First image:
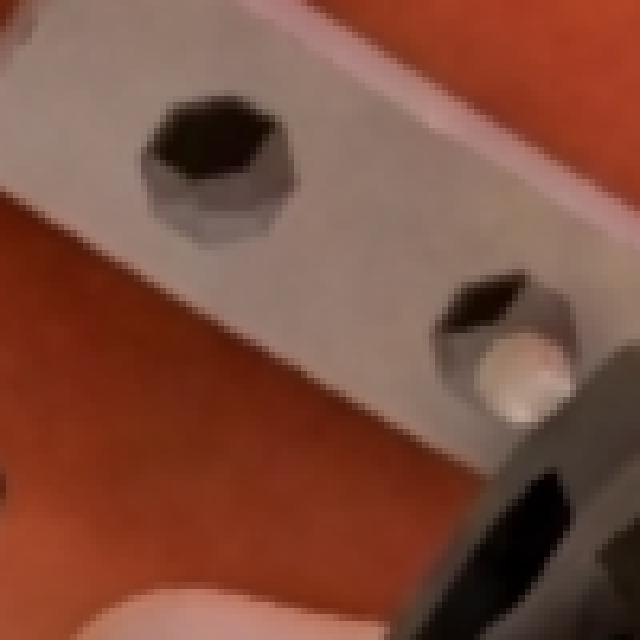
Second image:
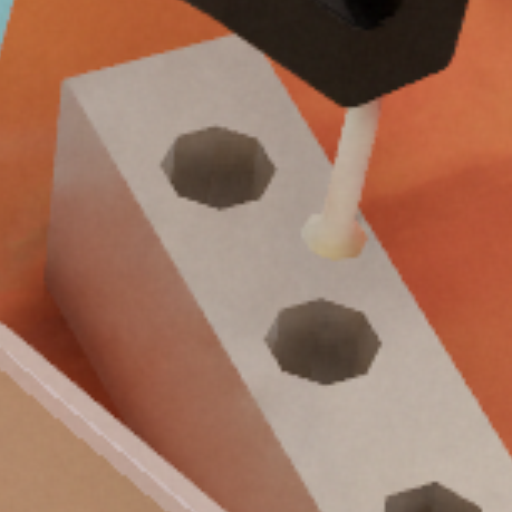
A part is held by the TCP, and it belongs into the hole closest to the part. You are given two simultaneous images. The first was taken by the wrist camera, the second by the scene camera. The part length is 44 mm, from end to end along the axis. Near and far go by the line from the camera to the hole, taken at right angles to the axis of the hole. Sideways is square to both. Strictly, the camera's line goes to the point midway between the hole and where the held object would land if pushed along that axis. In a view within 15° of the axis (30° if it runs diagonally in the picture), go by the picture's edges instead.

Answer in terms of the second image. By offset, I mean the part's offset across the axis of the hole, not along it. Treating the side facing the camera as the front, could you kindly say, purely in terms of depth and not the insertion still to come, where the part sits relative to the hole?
Behind it
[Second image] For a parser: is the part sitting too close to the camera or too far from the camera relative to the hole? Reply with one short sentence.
It is too far from the camera.
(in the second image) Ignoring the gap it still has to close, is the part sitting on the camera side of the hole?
No
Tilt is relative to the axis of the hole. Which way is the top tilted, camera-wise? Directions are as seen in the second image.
Away from the camera.
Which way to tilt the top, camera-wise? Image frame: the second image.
Toward the camera.
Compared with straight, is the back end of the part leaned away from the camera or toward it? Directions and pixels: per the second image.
Away from the camera
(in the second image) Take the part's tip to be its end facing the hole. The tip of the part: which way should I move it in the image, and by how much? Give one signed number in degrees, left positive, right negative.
-5°
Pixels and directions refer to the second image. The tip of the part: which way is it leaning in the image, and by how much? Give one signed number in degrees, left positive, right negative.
5°
